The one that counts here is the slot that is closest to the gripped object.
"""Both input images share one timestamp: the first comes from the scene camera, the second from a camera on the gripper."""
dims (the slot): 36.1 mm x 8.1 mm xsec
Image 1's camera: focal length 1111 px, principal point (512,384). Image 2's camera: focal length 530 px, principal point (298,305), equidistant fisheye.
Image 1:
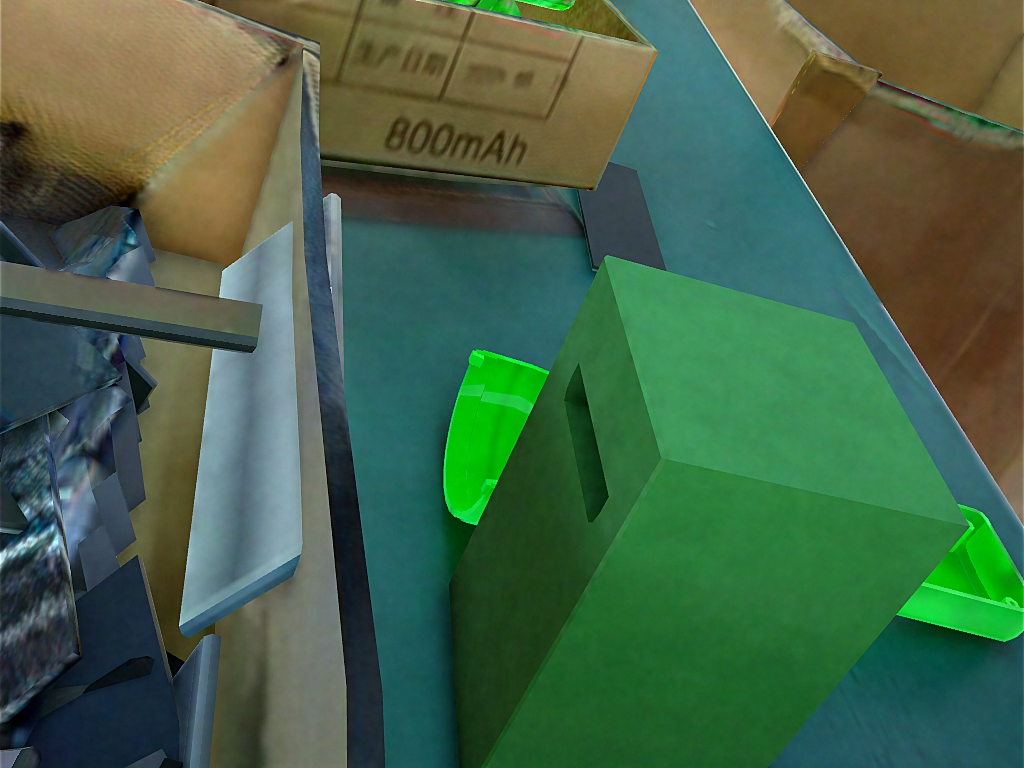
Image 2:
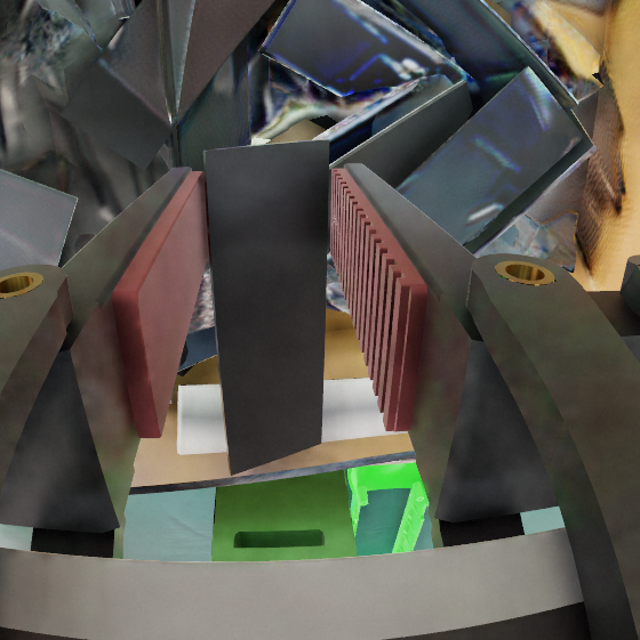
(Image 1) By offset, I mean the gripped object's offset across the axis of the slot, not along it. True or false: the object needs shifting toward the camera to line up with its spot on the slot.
False
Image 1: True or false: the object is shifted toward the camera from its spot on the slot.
True
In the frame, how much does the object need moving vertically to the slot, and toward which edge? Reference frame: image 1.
6.3 mm, toward the bottom edge
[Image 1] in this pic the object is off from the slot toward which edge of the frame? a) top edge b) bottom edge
a
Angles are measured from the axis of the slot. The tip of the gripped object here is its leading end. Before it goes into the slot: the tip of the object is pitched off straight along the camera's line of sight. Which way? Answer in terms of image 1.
Toward the lens
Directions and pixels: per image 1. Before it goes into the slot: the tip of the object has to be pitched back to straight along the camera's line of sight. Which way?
Away from the lens
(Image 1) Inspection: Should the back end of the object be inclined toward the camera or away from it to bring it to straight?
The back end should be inclined 3° toward the camera.
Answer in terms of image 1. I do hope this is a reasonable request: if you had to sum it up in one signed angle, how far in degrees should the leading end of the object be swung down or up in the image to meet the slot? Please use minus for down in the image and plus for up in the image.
-4°
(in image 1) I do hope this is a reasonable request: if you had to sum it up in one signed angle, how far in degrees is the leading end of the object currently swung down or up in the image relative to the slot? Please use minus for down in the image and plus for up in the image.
+4°
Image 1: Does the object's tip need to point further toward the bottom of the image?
Yes
